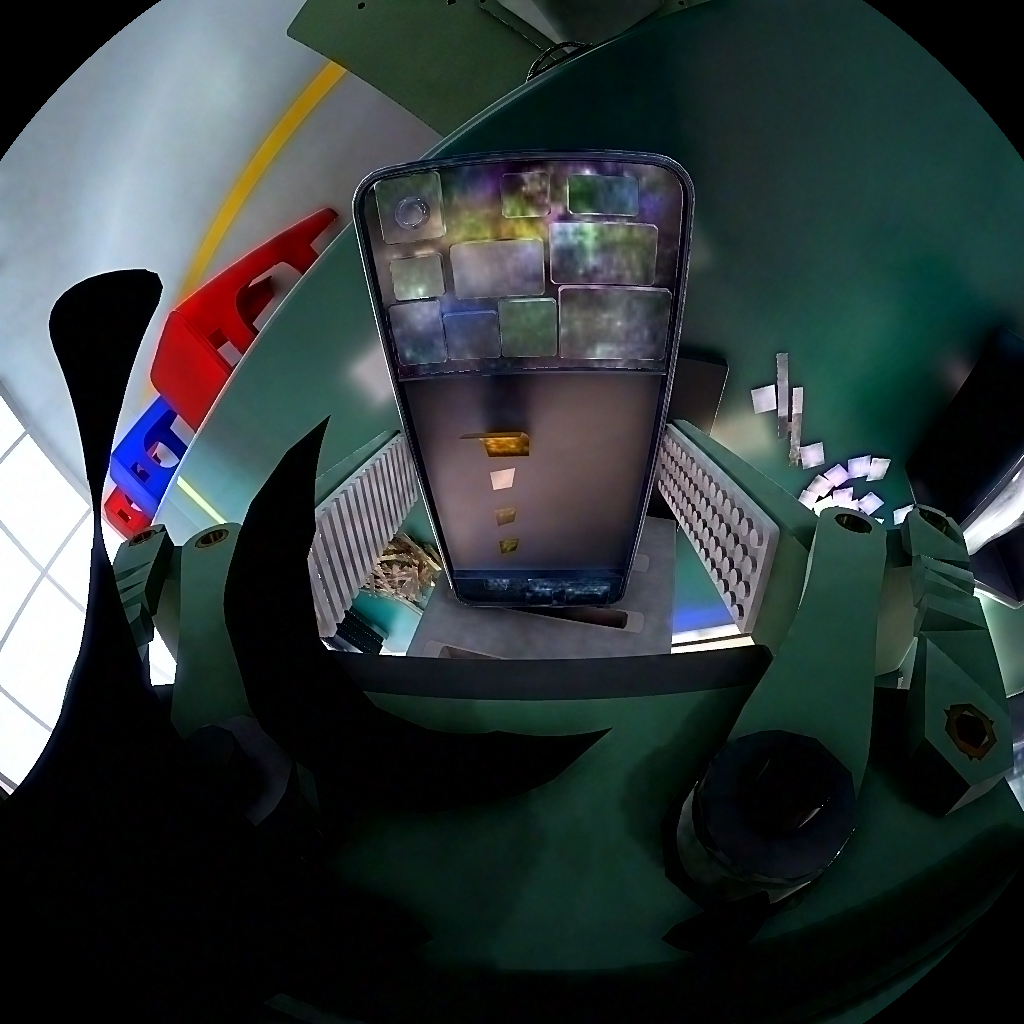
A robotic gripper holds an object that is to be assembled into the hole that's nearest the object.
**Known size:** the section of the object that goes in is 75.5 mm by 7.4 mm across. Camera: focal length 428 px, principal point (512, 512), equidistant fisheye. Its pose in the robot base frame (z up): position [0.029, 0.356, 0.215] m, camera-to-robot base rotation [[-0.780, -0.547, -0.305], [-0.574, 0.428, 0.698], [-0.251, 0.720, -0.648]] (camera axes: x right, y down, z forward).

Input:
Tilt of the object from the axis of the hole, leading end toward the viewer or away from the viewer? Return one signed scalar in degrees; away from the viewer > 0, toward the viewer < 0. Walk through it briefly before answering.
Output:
Leading end at (539, 602)
50 mm back along its center line: (537, 530)
If it were straight, that would be at (537, 530)
The difference has a component of 0.2 px away from the viewer
At about 2.12 px/mm, that's 0.2 / 2.12 = 0.1 mm
Its back end leans asin(0.1 / 50) = 0° that way
So: 0
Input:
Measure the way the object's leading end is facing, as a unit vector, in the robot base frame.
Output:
[-0.65, 0.76, 0.00]
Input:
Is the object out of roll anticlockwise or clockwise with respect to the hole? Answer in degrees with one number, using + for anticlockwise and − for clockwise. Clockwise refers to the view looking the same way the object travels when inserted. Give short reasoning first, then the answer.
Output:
Across its leading end, its midline runs from (466, 601) to (612, 600)
Matched to the hole, that would run from (470, 588) to (612, 614)
So it's rolled about 12° anticlockwise
So: +12
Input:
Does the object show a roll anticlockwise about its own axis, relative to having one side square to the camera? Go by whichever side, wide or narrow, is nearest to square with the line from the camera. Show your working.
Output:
Across its leading end, its midline runs from (466, 601) to (612, 600)
Square to the camera, that would run from (466, 603) to (612, 599)
So it's rolled about 2° clockwise
So: No
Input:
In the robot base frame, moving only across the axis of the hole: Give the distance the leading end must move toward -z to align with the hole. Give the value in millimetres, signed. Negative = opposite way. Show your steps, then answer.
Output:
Move to the right ≈ 1.7 mm, along [-0.74, -0.63, -0.23]
Move away from the viewer ≈ -1.5 mm, along [0.18, 0.15, -0.97]
z: 1.7 × -0.23 + -1.5 × -0.97 = 1.1 mm
So: -1.1
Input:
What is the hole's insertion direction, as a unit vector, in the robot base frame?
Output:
[-0.65, 0.76, 0.00]
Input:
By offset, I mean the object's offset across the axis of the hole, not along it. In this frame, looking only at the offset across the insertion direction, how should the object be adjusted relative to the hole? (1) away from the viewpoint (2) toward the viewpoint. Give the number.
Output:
2
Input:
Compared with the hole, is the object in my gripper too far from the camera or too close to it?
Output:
It's too far from the camera.
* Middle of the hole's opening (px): (543, 606)
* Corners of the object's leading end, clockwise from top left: (467, 594), (611, 594), (613, 607), (466, 608)
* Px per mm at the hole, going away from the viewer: 1.9
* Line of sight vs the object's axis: 31 deg
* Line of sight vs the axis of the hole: 30 deg
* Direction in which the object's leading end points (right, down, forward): [0.07, 0.68, 0.73]
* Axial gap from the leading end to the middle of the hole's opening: 1.7 mm
